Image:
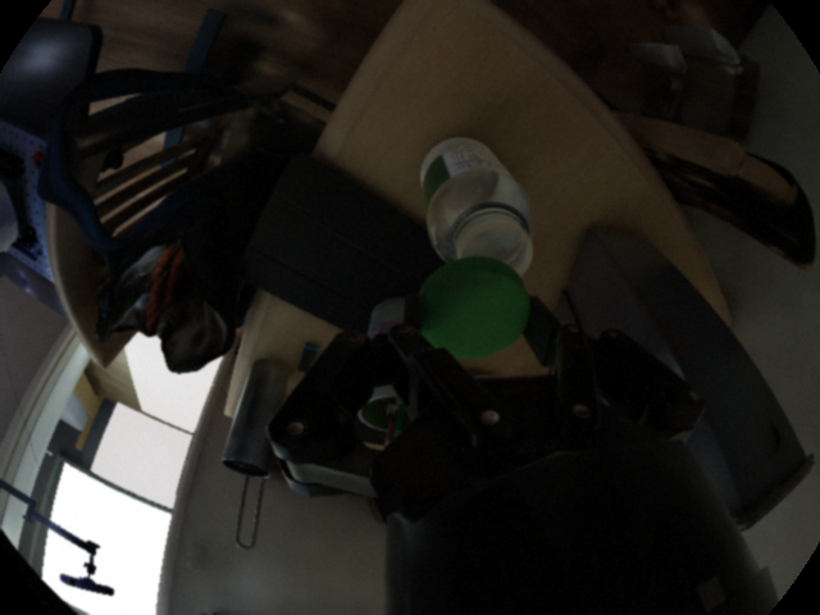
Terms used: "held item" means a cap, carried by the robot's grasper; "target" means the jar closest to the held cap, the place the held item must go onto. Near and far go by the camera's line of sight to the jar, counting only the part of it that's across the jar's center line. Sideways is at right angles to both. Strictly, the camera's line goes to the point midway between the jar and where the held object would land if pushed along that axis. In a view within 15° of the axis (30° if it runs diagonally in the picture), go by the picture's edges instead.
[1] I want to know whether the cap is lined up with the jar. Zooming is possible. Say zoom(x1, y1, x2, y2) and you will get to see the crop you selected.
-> zoom(380, 190, 600, 410)
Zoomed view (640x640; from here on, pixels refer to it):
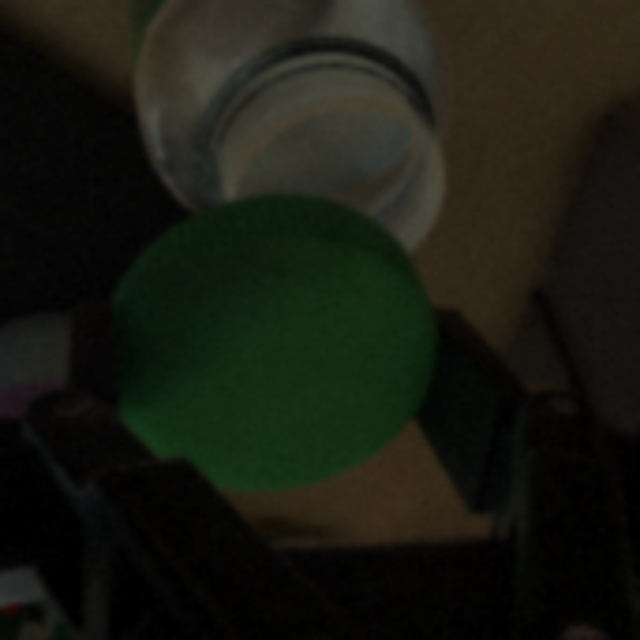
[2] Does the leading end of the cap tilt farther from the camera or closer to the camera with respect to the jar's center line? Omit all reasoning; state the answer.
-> farther
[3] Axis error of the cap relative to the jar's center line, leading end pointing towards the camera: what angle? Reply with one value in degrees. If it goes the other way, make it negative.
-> -5.8
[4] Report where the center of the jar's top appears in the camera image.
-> (339, 202)
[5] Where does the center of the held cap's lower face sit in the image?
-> (268, 337)
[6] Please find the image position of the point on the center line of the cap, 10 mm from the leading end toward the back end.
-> (276, 372)
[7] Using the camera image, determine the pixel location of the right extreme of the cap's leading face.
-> (423, 288)
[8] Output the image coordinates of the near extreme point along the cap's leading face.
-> (219, 204)
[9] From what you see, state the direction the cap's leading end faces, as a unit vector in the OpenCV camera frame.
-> [0.01, -0.61, 0.79]
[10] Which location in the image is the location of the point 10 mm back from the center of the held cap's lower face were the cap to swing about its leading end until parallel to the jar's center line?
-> (277, 376)
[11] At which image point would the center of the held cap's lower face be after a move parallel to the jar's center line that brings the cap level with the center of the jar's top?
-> (240, 221)
